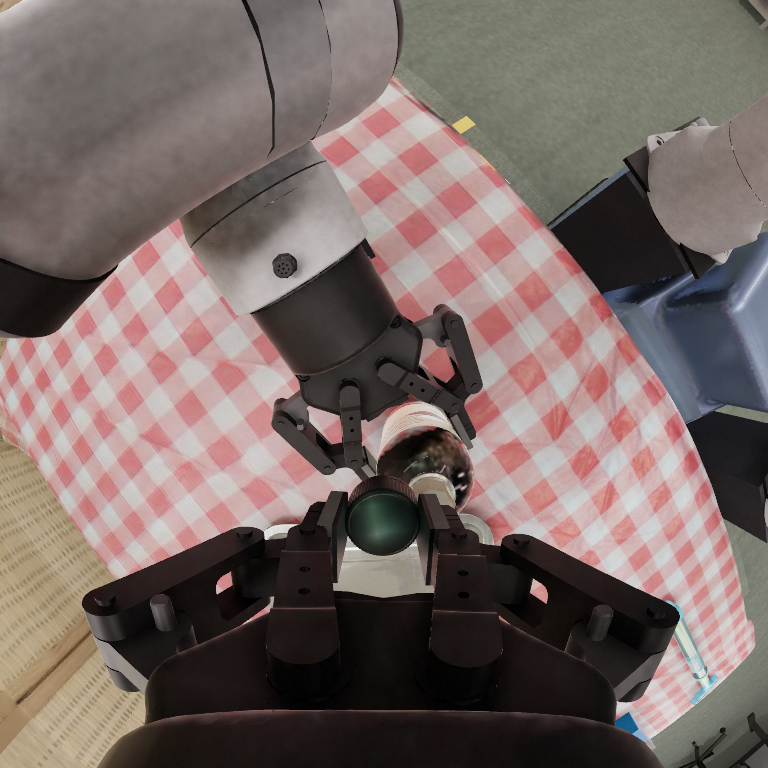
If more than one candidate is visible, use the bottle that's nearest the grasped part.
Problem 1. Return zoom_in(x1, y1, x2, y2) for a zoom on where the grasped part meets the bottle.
zoom_in(320, 300, 570, 550)
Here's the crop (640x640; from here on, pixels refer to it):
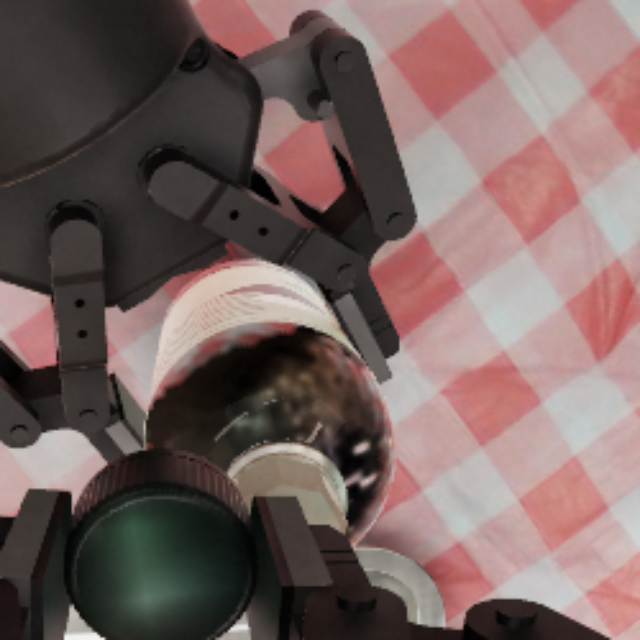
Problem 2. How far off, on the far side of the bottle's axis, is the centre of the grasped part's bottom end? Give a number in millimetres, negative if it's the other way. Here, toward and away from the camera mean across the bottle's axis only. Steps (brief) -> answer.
Leading end at [161, 531], bottle at [287, 533]
Gap along the axis ≈ 33.1 mm
Pushed straight on, it lands at [166, 465]
Its miss has a component of 78.8 px closer to the camera
Scale that way ≈ 4.61 px/mm
Offset = 78.8 / 4.61 = 17.1 mm
Final answer: -17.1
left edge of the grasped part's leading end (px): [72, 538]
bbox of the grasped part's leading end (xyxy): [71, 447, 251, 610]
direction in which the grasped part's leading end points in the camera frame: [0.00, -0.08, 1.00]
